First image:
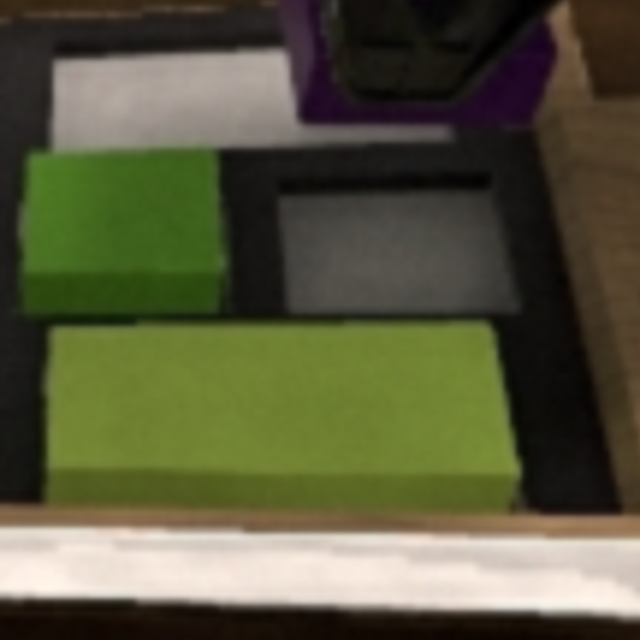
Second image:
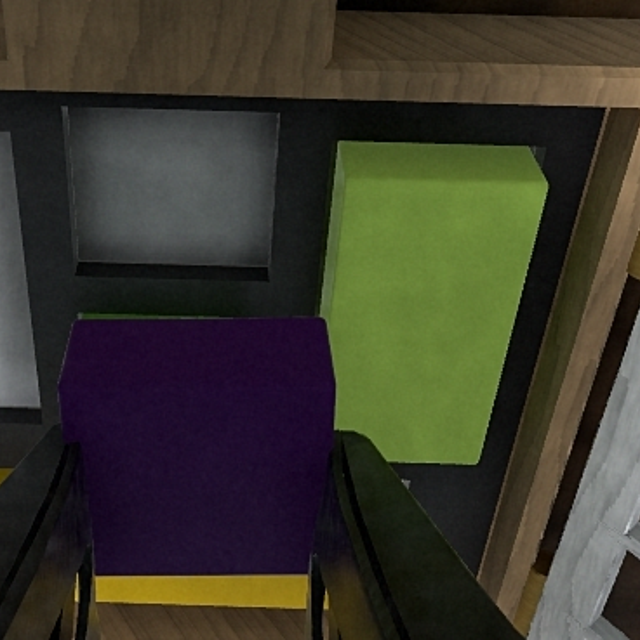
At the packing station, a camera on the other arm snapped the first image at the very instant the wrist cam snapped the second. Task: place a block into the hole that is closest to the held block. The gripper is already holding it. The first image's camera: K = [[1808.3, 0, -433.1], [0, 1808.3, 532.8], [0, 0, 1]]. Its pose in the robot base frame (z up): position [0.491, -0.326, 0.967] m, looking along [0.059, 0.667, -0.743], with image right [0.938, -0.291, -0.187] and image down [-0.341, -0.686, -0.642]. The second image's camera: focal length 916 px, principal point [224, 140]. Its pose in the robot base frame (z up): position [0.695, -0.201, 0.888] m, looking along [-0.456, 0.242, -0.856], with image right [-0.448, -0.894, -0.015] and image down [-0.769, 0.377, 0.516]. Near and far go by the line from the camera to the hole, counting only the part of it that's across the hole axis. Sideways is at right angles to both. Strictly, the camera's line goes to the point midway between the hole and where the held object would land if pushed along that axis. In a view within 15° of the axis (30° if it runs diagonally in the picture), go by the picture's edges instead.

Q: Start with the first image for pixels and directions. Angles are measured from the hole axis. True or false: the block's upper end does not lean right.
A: false
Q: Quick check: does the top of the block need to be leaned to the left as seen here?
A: Yes.
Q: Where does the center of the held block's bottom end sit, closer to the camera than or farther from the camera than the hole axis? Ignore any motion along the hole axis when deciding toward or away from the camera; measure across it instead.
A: Closer
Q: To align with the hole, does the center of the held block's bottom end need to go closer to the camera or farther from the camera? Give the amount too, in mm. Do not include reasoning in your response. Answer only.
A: 6.6 mm farther
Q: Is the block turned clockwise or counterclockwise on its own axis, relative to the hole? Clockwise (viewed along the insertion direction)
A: Counterclockwise
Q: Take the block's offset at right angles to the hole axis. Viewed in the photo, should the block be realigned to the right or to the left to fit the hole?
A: Right
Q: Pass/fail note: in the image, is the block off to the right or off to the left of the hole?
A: Off to the left
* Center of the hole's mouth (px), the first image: [392, 240]
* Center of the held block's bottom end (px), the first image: [398, 60]
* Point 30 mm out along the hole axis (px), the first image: [427, 65]
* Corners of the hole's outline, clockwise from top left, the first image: [275, 176], [493, 170], [522, 311], [288, 314]
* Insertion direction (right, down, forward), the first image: [0.19, 0.64, 0.74]
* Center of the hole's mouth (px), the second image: [171, 199]
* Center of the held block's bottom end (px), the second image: [202, 412]
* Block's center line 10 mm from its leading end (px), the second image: [200, 480]
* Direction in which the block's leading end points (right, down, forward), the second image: [0.00, -0.44, 0.90]
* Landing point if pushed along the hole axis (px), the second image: [210, 227]
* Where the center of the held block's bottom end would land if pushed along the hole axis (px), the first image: [360, 268]
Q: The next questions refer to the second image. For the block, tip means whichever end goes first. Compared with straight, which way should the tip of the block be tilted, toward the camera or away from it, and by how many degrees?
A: Toward the camera, 5°
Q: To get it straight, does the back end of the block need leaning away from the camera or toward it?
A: Away from the camera
